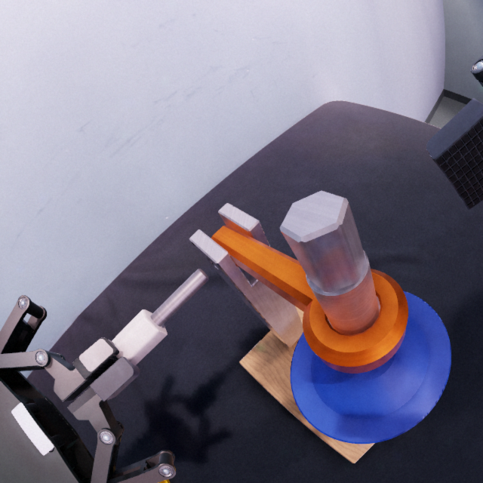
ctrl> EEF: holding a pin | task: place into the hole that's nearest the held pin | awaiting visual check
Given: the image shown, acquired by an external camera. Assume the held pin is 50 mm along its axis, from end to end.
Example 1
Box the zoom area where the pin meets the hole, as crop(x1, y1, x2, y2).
crop(140, 220, 240, 320)
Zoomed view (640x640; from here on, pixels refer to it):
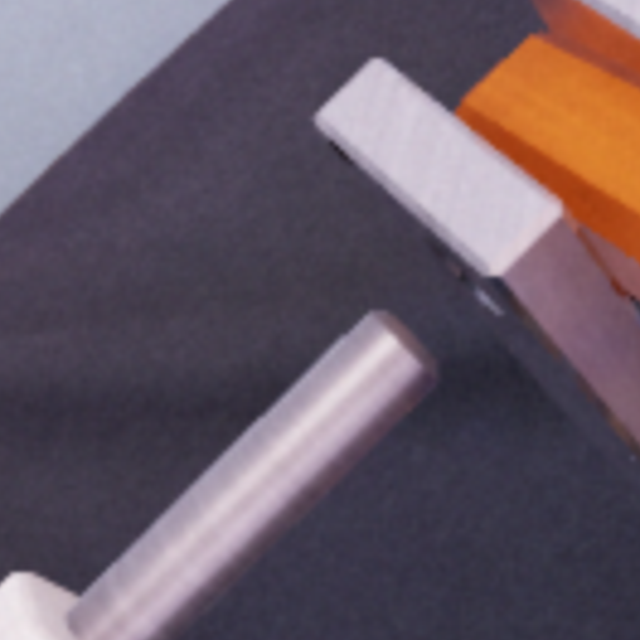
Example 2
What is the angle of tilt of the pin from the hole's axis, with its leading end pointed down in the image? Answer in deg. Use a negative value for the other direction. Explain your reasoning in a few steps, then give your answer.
Leading end at [413, 336]
20 mm back along its center line: [186, 561]
If it were straight, that would be at [187, 561]
The difference has a component of 0.7 px up in the image
At about 16.29 px/mm, that's 0.7 / 16.29 = 0.0 mm
Its back end leans asin(0.0 / 20) = 0° that way
Final answer: 0
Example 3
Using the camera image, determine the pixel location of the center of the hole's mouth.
[464, 274]
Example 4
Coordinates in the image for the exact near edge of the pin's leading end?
[414, 336]
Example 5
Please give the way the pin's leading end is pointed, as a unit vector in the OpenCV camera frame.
[0.69, -0.69, 0.21]
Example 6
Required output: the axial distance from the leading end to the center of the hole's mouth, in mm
5.1 mm
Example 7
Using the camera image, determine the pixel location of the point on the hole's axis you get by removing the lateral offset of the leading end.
[407, 330]
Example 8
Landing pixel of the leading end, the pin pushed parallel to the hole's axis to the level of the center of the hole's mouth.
[472, 278]
